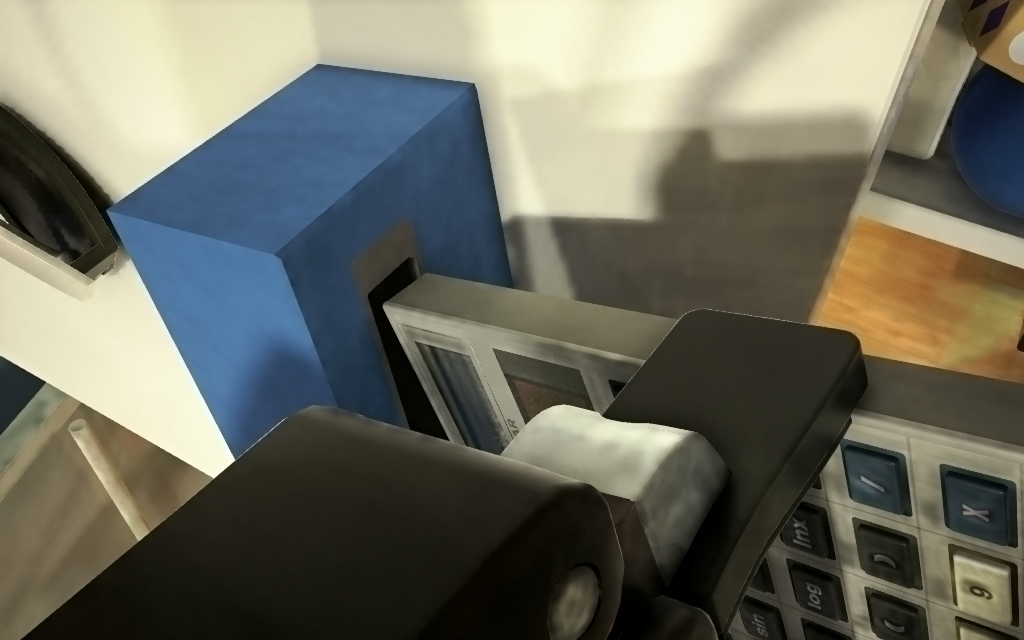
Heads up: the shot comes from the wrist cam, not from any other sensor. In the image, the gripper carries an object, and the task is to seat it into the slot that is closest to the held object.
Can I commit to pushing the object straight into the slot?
No. Tilt the object's back end 14 degrees away from the camera, pivoting on its leading end. Then guide it straight in.
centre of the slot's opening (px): [434, 419]
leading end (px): [474, 435]
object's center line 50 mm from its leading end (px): [707, 516]
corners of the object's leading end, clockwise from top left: [379, 304], [424, 266], [548, 536], [516, 575]
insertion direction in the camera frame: [-0.85, -0.23, 0.47]
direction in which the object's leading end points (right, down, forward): [-0.73, -0.16, 0.67]
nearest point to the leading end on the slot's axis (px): [475, 434]
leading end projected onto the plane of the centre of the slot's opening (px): [433, 421]
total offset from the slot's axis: 0.4 mm
